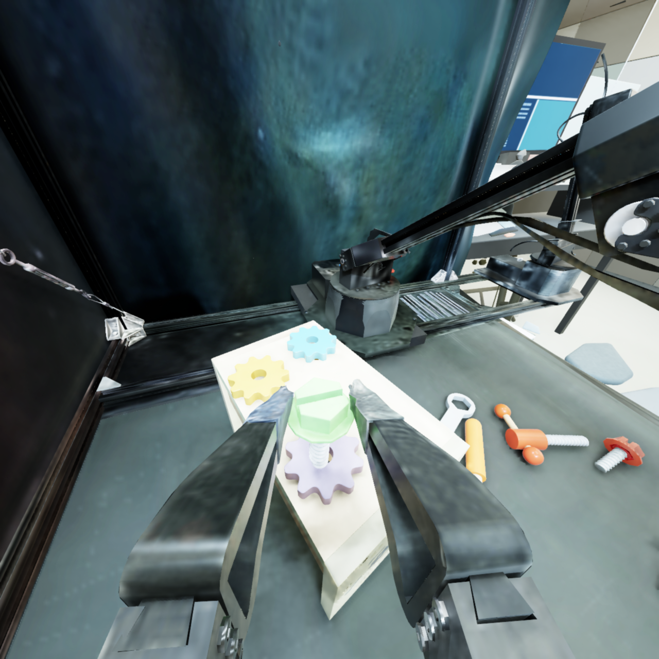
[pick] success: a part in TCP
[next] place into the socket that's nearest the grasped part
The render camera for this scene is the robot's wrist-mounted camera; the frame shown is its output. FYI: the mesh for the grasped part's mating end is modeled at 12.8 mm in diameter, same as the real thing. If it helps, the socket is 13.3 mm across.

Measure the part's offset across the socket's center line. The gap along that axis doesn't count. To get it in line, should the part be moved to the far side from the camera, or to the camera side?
To the far side from the camera, 9 mm.
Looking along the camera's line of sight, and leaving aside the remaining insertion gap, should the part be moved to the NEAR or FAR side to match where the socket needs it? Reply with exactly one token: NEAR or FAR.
FAR
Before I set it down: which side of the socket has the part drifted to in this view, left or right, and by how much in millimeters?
Left, 2 millimeters
